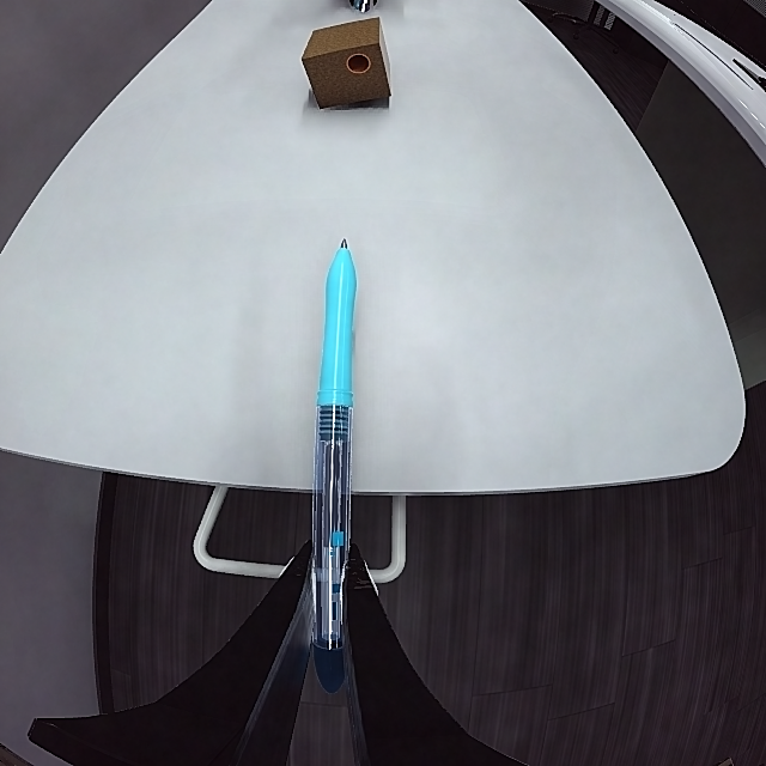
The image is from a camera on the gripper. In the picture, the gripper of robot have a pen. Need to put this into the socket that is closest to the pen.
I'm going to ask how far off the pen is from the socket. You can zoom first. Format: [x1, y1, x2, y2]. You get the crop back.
[90, 0, 480, 390]
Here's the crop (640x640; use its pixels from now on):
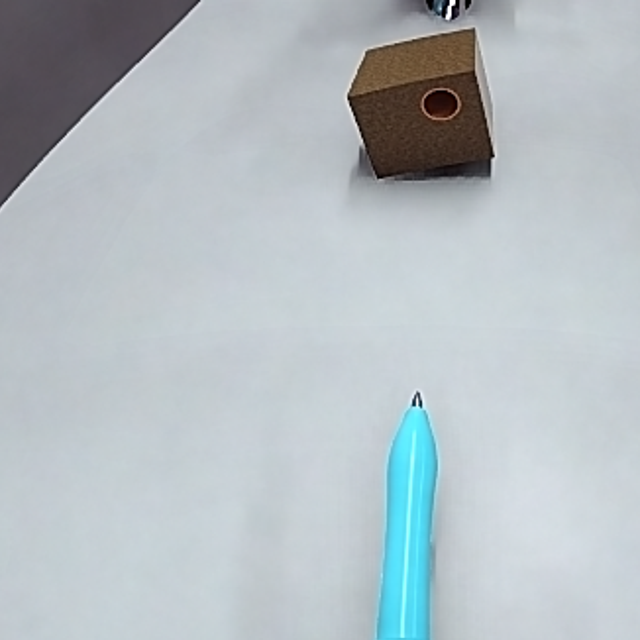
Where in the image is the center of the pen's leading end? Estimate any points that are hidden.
(417, 391)
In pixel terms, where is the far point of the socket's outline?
(439, 118)
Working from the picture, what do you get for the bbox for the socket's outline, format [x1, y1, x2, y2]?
[423, 90, 458, 118]
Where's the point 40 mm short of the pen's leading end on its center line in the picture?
(405, 584)
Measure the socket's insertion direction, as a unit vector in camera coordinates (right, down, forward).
[-0.01, -0.94, 0.34]
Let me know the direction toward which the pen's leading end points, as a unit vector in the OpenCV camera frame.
[0.02, -0.98, 0.21]
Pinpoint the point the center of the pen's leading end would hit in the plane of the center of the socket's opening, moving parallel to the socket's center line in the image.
(442, 104)
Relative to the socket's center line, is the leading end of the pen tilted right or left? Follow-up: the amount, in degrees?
Right, 0.6°
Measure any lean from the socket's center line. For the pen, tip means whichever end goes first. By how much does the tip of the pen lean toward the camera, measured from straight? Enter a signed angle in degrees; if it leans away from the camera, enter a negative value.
7.9°
